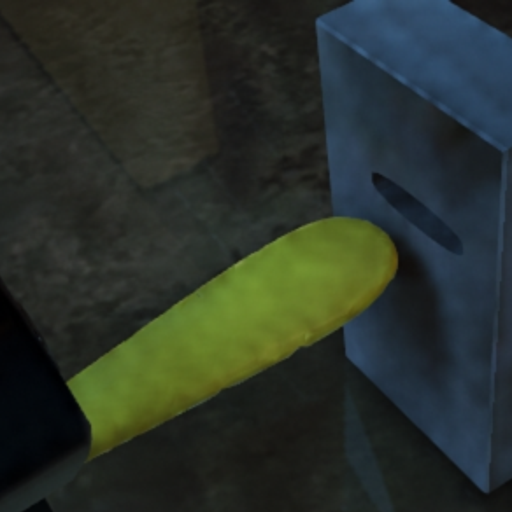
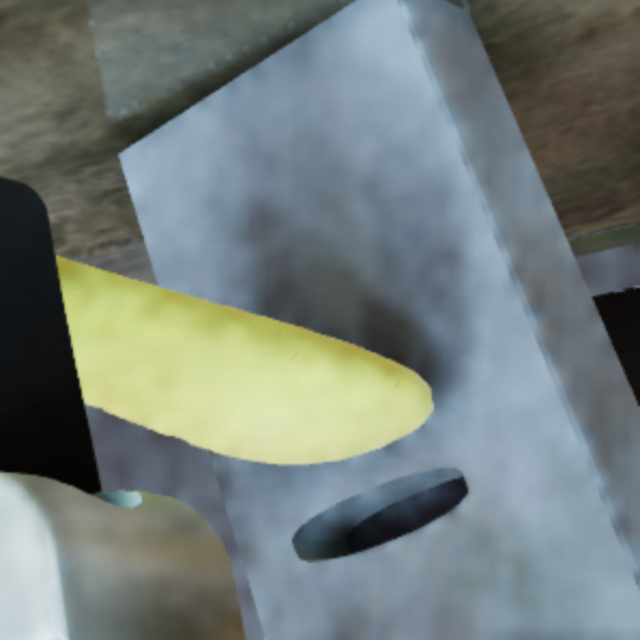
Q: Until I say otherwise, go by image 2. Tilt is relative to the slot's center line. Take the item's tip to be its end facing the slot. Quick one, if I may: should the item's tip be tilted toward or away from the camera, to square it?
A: Away

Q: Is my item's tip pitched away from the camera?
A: No.

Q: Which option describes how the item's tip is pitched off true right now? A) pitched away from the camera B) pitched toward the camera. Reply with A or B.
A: B

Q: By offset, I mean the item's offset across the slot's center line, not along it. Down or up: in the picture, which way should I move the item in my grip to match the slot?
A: down

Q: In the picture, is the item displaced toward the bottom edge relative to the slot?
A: No

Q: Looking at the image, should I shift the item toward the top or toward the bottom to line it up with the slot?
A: Shift it toward the bottom of the image.

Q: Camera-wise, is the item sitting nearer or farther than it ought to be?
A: nearer

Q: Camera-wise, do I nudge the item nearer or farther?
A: farther

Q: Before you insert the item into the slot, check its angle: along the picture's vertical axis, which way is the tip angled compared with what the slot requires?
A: Down

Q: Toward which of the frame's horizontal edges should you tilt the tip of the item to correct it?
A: Toward the top edge
